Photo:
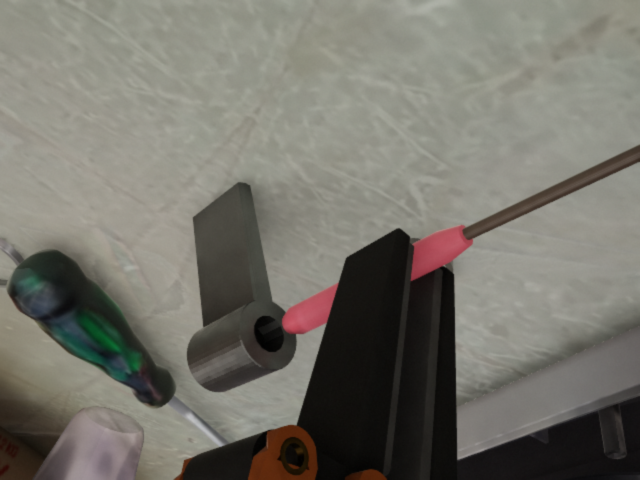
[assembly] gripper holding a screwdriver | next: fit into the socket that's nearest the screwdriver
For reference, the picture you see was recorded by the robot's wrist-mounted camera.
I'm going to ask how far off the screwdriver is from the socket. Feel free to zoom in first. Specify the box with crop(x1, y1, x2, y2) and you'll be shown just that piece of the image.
crop(230, 250, 350, 370)
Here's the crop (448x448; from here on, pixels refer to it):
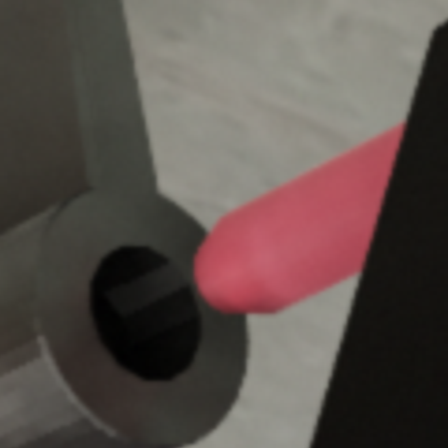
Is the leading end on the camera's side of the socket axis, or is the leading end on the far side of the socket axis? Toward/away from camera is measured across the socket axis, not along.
far side
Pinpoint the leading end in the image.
(223, 276)
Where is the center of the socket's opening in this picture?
(146, 312)
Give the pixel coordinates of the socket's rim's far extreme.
(192, 290)
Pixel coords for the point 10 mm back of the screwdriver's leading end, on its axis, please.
(297, 241)
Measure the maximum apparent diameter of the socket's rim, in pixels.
143 px
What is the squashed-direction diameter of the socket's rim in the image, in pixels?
103 px
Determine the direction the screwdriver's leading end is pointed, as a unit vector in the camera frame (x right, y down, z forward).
[-0.68, 0.40, 0.62]
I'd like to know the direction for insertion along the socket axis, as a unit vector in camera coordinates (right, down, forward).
[-0.67, 0.39, 0.62]
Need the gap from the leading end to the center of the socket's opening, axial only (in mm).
5.9 mm
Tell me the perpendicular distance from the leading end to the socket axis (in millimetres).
4.7 mm
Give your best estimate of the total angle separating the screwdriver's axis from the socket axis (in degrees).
0°
